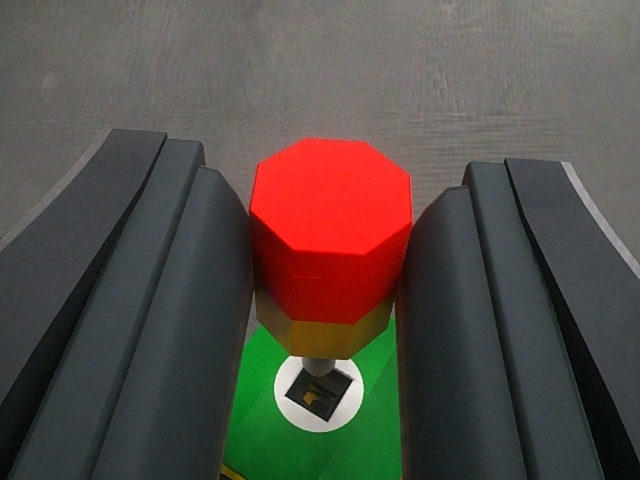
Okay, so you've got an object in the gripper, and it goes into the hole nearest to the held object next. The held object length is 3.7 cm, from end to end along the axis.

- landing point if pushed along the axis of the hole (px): x=318, y=367

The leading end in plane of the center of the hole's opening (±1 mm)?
yes

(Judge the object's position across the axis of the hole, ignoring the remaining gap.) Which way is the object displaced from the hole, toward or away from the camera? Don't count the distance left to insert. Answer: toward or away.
away
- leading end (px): x=318, y=366

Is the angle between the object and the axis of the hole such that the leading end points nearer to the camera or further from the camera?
nearer

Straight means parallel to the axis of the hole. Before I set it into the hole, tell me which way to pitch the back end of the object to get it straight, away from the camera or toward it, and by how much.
Toward the camera by 5°

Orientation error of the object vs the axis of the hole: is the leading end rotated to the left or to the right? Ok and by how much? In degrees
left, 1 degree

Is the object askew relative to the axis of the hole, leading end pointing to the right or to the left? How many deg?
left, 1 degree
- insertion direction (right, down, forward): [-0.02, 0.57, 0.82]
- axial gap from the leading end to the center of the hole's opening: 1 mm
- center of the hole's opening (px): x=319, y=387
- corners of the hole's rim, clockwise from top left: x=312, y=357, x=350, y=380, x=326, y=418, x=287, y=394
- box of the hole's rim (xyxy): [287, 357, 350, 418]
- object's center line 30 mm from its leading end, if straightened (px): x=324, y=254
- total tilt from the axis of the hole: 5 degrees
